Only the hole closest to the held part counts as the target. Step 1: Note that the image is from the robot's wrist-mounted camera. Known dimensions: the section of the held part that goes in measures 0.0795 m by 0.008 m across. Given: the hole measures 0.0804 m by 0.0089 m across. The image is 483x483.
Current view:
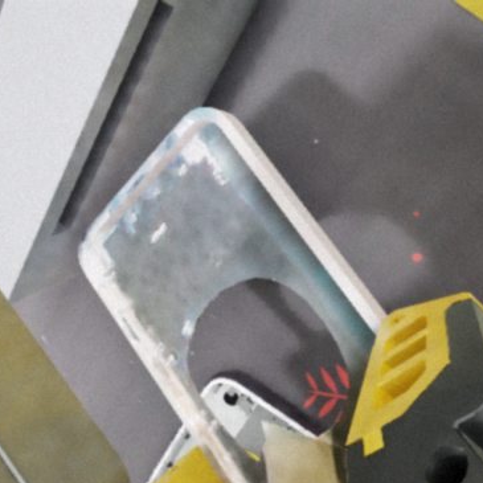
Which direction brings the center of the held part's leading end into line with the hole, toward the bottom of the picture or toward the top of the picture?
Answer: up
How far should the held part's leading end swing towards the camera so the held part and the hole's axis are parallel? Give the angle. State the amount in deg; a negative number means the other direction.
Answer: +5
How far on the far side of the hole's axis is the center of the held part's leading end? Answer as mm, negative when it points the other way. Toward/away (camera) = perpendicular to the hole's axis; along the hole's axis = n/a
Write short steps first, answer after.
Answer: Leading end at (138, 179), hole at (107, 130)
Gap along the axis ≈ 10.2 mm
Pushed straight in, it lands at (114, 161)
Its miss has a component of 24.0 px further from the camera
Scale that way ≈ 1.49 px/mm
Offset = 24.0 / 1.49 = 16.1 mm
Final answer: +16.1
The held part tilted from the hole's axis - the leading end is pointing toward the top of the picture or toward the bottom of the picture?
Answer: up
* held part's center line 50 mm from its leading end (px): (221, 298)
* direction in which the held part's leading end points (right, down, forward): [-0.58, -0.80, 0.14]
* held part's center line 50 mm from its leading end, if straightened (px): (255, 266)
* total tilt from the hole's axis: 18°
